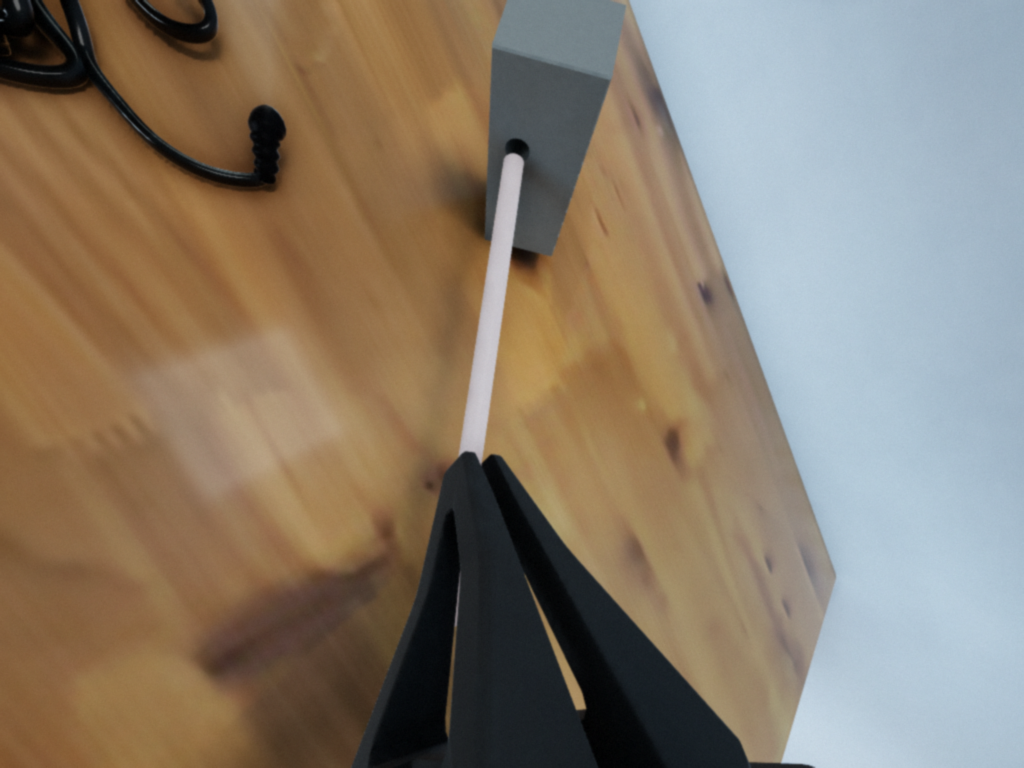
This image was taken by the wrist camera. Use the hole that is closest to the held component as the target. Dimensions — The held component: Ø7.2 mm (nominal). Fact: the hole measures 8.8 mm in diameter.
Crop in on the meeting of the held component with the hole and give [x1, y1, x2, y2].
[440, 130, 540, 230]
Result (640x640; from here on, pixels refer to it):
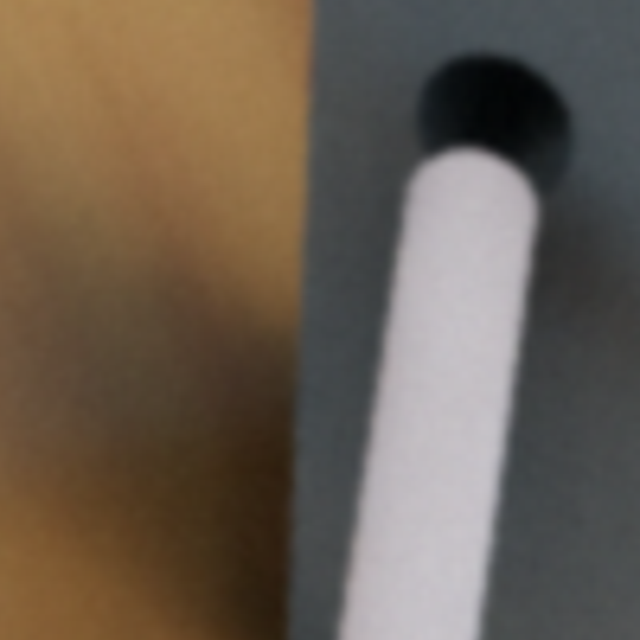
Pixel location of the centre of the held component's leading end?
(473, 196)
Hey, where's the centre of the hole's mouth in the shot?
(495, 131)
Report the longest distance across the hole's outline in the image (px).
166 px
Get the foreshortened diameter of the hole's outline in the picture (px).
139 px
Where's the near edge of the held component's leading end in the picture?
(488, 147)
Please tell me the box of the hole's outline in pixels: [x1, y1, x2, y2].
[417, 54, 574, 202]
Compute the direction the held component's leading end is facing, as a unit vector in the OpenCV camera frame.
[0.13, -0.98, 0.18]
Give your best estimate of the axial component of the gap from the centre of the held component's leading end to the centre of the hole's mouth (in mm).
2.3 mm
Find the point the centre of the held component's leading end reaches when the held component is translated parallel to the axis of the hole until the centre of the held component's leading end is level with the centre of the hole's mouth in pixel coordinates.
(482, 165)
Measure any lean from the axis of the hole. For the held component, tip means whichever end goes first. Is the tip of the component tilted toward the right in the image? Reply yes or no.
no
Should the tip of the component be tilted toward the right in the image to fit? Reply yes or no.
yes
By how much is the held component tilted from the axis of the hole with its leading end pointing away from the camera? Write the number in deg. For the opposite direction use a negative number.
-5
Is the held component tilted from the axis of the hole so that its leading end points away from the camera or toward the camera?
toward
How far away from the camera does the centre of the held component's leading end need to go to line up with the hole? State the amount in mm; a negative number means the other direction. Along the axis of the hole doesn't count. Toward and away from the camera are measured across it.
-2.3
